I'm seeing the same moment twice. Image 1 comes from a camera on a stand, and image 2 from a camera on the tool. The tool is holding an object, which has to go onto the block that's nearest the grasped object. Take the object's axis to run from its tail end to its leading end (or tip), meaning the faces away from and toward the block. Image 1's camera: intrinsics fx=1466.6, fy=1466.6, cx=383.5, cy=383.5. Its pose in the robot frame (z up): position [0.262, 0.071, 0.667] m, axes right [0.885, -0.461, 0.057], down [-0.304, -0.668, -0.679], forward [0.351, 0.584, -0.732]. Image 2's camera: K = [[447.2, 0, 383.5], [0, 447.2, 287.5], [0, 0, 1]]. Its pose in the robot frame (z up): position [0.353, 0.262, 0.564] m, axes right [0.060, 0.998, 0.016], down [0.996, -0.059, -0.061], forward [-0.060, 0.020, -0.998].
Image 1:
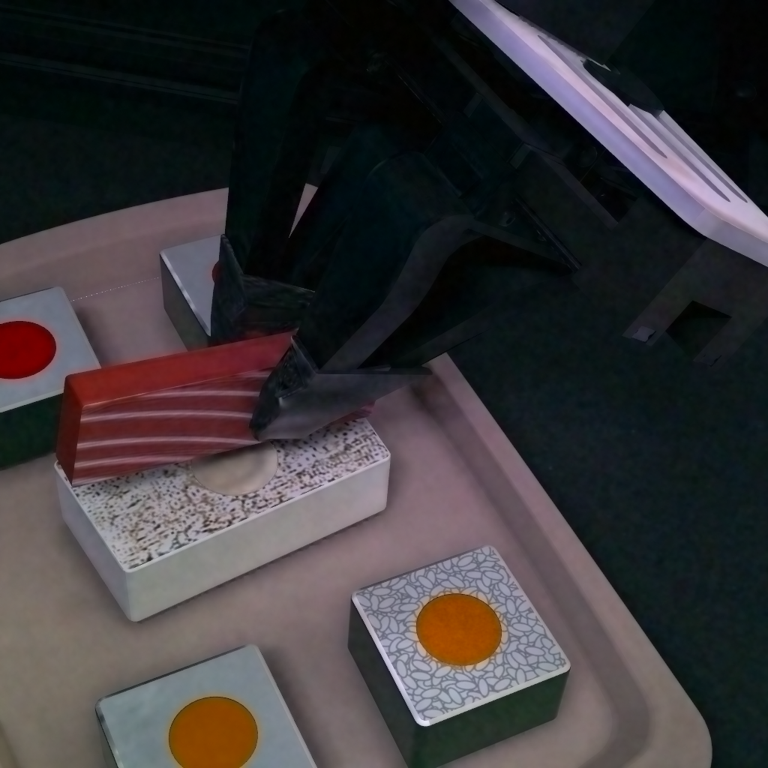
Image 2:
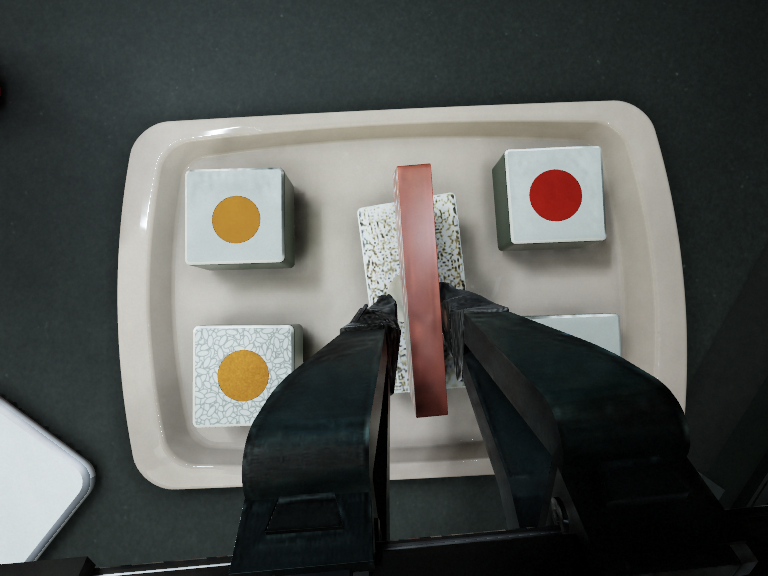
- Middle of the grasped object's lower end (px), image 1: [220, 437]
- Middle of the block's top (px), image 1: [227, 458]
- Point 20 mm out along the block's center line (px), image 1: [225, 401]
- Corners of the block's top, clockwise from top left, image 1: [52, 457], [322, 357], [398, 460], [116, 575]
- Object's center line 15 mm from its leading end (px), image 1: [230, 389]
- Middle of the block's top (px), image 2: [416, 292]
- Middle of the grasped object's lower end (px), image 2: [414, 285]
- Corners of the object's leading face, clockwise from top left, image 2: [392, 175], [420, 173], [436, 389], [409, 391]
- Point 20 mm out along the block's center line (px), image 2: [422, 289]
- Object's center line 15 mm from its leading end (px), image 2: [419, 291]
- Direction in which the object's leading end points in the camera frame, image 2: [-0.03, -0.13, 0.99]
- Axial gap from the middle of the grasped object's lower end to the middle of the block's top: 10.3 mm
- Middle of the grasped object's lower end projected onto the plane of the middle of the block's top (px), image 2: [412, 287]
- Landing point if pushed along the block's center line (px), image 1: [221, 465]
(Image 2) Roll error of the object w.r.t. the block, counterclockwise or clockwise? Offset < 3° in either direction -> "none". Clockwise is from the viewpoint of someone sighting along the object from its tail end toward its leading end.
none
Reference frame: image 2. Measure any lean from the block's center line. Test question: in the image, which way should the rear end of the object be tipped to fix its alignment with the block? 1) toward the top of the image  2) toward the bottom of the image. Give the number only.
1
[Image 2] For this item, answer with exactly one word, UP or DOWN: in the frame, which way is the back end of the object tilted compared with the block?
DOWN
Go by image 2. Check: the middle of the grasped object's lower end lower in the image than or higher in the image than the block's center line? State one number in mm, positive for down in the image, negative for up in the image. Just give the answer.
-1.9
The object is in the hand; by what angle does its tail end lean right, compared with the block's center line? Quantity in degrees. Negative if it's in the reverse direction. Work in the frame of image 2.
1.0
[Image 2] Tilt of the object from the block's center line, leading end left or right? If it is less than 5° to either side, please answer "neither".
neither
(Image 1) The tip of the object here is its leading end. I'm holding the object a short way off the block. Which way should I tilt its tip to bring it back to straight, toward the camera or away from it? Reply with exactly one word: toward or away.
away
